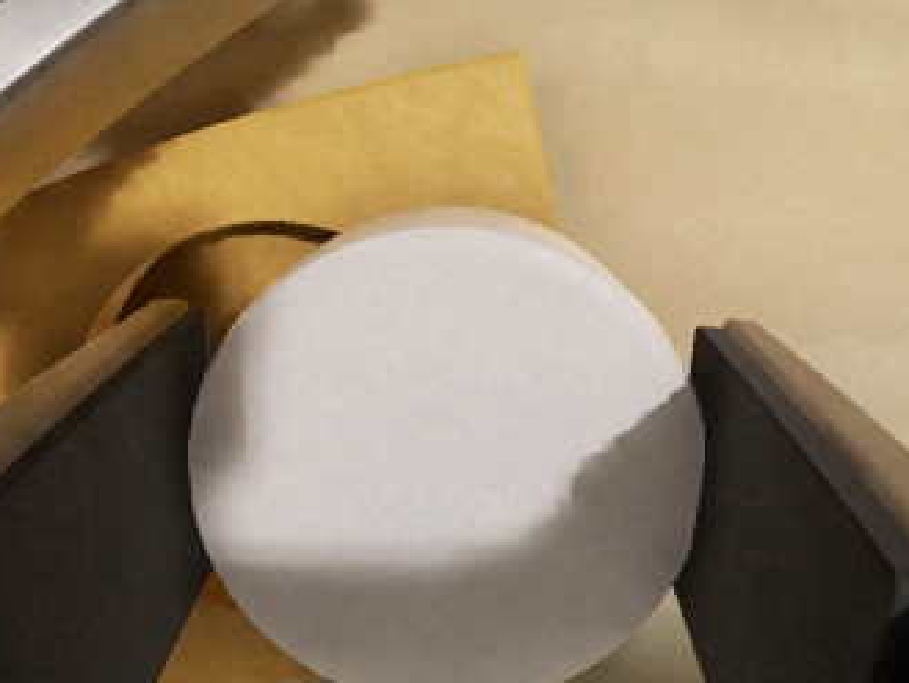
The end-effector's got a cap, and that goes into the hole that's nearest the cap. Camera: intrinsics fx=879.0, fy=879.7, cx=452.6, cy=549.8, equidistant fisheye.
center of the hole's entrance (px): (275,439)
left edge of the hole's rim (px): (75,383)
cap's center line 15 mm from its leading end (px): (446,476)
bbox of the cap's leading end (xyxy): [231, 208, 667, 618]
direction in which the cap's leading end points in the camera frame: [0.01, -0.45, 0.89]
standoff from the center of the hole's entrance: 3 mm
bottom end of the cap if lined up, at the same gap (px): (269,449)
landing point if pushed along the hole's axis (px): (449,419)

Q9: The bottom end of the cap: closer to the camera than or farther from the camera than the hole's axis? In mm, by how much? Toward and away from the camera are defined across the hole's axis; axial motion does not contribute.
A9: closer, 9 mm

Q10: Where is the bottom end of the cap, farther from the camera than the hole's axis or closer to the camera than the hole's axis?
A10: closer

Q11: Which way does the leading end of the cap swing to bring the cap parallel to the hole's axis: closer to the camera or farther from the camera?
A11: closer

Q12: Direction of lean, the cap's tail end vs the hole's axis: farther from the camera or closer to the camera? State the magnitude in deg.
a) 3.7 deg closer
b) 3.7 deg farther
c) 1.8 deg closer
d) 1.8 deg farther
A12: a
